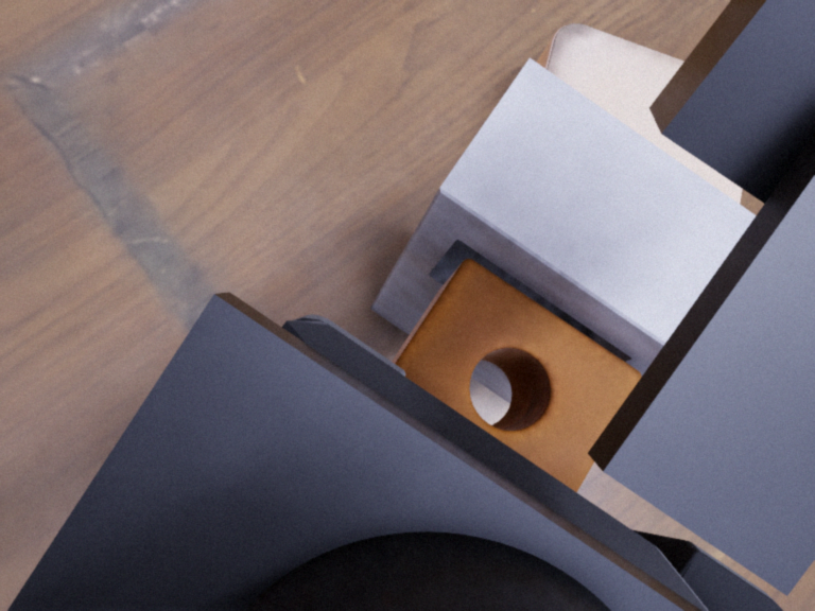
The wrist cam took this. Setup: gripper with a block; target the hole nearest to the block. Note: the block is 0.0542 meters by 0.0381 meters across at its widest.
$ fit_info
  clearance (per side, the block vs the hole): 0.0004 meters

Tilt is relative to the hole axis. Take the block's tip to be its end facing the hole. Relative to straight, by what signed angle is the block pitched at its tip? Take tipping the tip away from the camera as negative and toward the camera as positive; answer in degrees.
+3°

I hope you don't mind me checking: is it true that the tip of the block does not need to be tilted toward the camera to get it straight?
Yes

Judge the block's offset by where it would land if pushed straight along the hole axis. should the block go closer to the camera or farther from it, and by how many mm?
farther from the camera, 2.4 mm

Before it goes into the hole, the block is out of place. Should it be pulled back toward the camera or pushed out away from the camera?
Pushed out

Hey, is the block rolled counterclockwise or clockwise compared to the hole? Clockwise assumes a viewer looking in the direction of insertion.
counterclockwise
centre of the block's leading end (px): (534, 324)
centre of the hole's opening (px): (520, 312)
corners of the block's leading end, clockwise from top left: (467, 254), (645, 374), (589, 381), (443, 283)
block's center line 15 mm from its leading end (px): (506, 369)
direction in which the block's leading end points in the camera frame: [0.55, -0.81, 0.19]
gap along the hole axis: 1.7 mm
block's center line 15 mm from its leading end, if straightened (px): (507, 369)
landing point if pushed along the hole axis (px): (537, 319)
